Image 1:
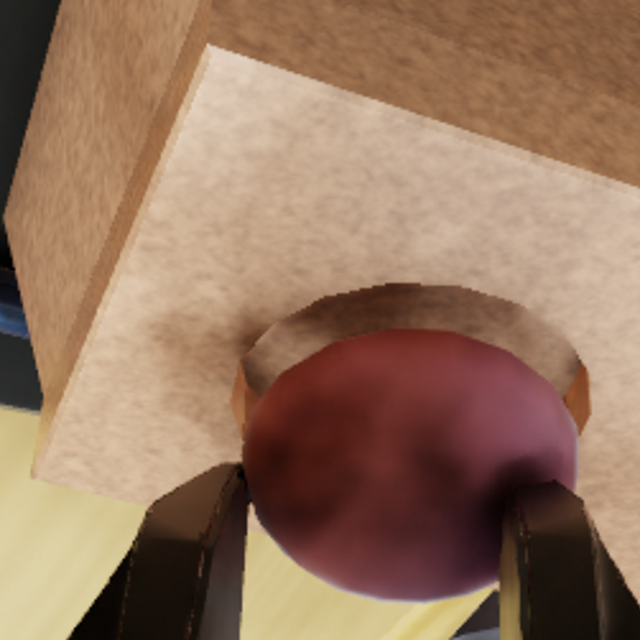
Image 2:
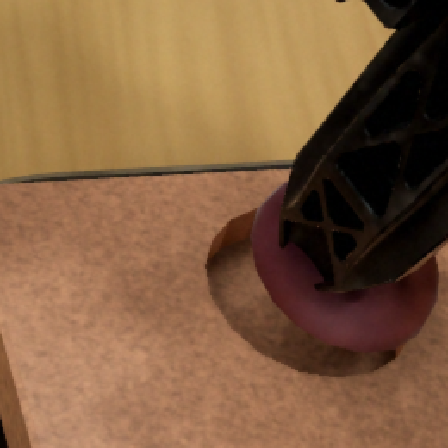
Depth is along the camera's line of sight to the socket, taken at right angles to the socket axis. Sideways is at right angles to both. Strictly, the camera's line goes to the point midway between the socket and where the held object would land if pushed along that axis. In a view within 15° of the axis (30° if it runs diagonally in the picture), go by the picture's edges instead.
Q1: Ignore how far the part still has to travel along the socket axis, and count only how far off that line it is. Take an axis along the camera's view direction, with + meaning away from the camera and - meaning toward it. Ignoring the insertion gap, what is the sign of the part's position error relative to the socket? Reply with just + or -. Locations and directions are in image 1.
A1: -
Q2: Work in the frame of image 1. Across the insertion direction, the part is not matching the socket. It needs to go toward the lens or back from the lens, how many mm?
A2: Back from the lens, 3.4 mm.
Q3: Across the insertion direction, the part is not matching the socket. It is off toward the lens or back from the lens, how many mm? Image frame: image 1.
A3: Toward the lens, 3.4 mm.
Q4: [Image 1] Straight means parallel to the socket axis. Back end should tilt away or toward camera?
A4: away
